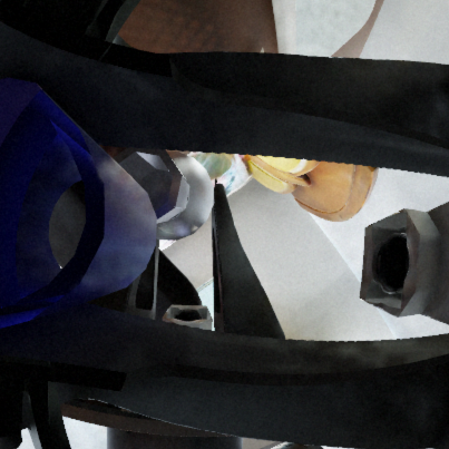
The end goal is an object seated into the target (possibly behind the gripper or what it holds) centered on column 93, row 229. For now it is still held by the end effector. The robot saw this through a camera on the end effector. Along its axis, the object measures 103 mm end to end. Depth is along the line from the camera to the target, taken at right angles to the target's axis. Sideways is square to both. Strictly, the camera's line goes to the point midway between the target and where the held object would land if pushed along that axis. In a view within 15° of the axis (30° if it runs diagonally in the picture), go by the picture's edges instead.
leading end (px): (140, 183)
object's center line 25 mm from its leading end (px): (165, 193)
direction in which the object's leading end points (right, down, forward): [-0.12, -0.07, -0.99]
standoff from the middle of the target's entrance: 7.2 mm
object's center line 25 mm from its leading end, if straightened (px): (165, 208)
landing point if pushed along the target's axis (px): (127, 170)
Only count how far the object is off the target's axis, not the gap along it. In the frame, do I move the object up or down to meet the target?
down
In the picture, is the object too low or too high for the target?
It's too high in the picture.
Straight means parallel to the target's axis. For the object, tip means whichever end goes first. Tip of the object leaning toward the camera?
Yes
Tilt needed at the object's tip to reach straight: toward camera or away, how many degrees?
Away, 4°
